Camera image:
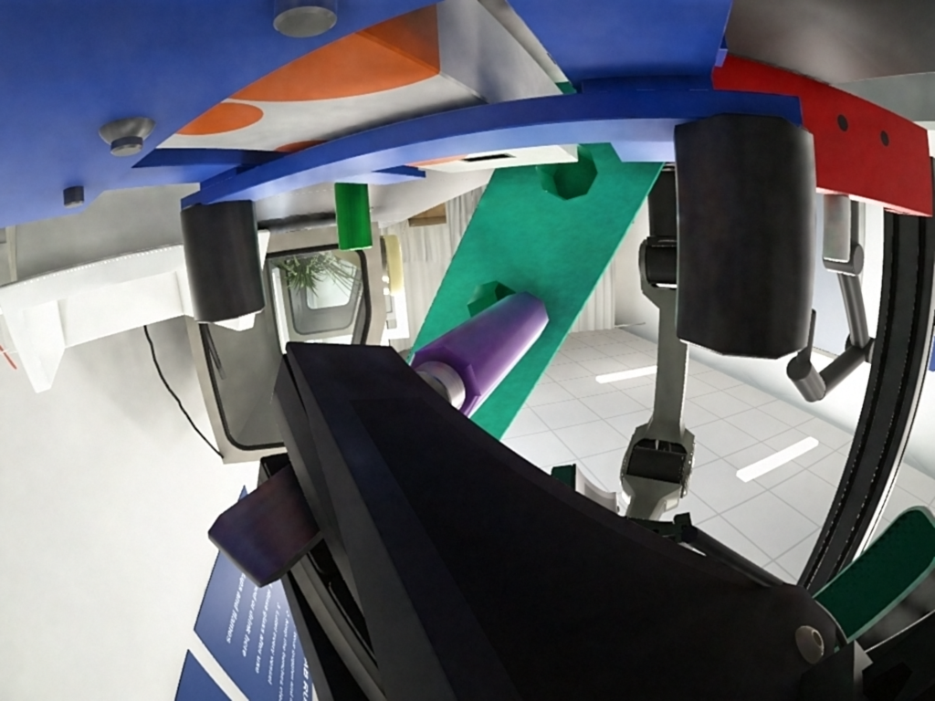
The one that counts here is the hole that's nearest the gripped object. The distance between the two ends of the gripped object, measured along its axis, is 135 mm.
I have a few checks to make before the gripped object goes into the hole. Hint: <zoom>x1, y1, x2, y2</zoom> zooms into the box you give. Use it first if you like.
<zoom>450, 210, 660, 420</zoom>
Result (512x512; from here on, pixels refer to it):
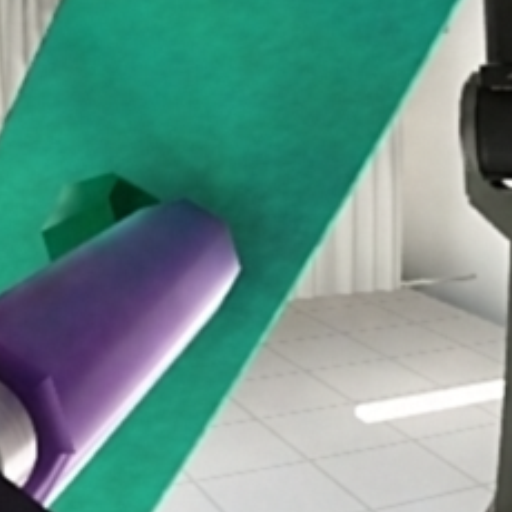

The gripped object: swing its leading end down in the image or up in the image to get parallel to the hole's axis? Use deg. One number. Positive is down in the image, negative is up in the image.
0

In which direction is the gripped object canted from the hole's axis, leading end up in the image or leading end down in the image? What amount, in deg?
0°

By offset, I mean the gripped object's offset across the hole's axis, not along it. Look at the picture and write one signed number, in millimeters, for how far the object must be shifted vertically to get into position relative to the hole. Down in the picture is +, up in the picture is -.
-0.7 mm

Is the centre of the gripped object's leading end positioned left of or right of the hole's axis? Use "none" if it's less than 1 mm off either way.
right

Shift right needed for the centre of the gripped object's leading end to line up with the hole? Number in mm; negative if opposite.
-13.3
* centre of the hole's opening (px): x=106, y=241
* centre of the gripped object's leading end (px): x=181, y=256
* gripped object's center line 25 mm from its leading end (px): x=135, y=296
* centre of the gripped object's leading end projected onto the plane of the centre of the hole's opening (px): x=185, y=252
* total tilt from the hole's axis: 0°
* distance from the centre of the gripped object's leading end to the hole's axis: 13.4 mm
